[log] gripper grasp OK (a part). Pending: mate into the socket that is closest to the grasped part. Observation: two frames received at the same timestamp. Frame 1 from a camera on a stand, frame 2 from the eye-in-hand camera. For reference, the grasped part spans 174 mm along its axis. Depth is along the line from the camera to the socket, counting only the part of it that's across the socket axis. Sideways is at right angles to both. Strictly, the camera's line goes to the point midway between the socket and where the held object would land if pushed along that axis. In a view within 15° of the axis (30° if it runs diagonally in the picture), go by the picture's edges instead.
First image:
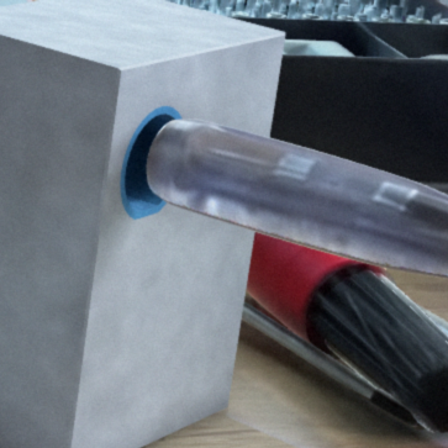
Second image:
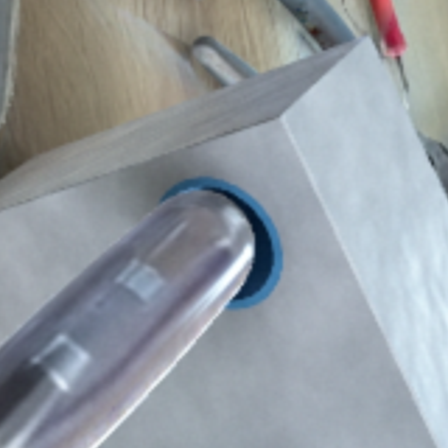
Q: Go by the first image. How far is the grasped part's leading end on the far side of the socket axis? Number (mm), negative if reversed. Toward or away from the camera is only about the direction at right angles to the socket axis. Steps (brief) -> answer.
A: The first image: leading end at (162, 155), socket at (153, 163)
The second image: leading end at (213, 231), socket at (216, 243)
Let g be the gap along the axis, d the offset away from the first image's camera, and s the offset downward in the first image
s ≈ -1.9 mm
In the first image it looks 1.1 mm out along the axis: 0.87 g + 0.5 d = 1.1
In the second image it looks -1.5 mm across the axis (right is positive): 0.74 d - 0.67 s = -1.5
Solving: g = 3.4 mm, d = -3.7 mm
Answer: -3.7

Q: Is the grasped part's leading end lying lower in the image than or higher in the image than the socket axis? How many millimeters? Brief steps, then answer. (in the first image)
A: Leading end at (162, 155), socket at (153, 163)
Gap along the axis ≈ 3.5 mm
Pushed straight in, it lands at (147, 151)
Its miss has a component of 10.1 px toward the top of the picture
Scale that way ≈ 5.26 px/mm
Offset = 10.1 / 5.26 = 1.9 mm
Answer: higher, 1.9 mm
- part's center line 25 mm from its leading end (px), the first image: (275, 189)
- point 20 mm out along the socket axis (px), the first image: (242, 191)
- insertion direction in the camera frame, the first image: [-0.82, -0.27, 0.50]
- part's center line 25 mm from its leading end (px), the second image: (139, 304)
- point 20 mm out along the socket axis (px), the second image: (159, 302)
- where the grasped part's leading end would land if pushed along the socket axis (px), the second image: (223, 222)
